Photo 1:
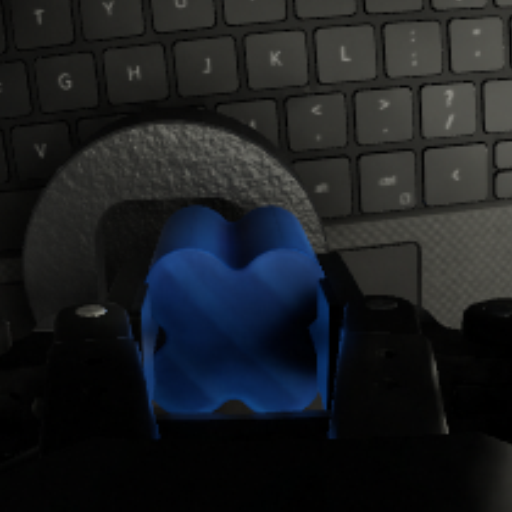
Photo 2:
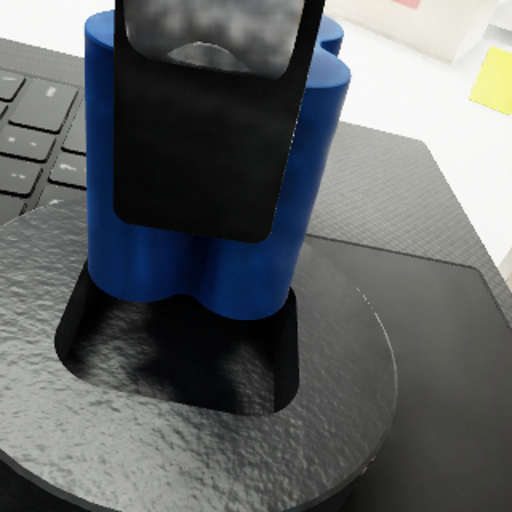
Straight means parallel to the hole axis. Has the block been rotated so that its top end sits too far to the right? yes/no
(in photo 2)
no
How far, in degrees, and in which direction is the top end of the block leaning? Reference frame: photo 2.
5° to the left
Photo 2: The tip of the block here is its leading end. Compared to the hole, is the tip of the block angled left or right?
Right.
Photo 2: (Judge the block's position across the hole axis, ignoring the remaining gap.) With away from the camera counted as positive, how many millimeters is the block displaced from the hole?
14.2 mm
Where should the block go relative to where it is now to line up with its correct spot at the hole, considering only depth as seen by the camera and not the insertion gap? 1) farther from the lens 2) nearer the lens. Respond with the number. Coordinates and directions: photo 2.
2
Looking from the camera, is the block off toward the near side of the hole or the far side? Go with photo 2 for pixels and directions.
Far side
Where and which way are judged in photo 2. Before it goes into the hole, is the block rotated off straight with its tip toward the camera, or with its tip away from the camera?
It's rotated with its tip away from the camera.
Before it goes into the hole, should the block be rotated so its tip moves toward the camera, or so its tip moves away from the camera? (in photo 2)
It should be rotated so its tip moves toward the camera.
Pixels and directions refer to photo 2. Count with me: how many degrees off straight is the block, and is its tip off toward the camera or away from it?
2 degrees, away from the camera.
